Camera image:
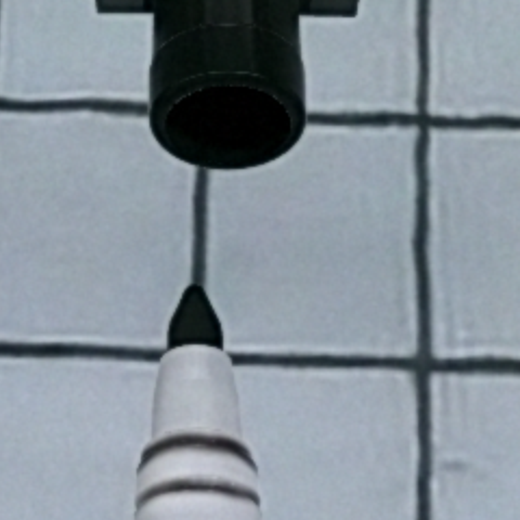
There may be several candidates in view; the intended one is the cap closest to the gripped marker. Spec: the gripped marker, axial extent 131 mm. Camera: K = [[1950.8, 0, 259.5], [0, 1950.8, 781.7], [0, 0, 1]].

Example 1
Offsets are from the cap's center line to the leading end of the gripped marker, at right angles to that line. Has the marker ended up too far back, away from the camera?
No
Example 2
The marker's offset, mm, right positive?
-4 mm
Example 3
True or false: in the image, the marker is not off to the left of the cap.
False
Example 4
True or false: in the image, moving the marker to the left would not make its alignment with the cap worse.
False
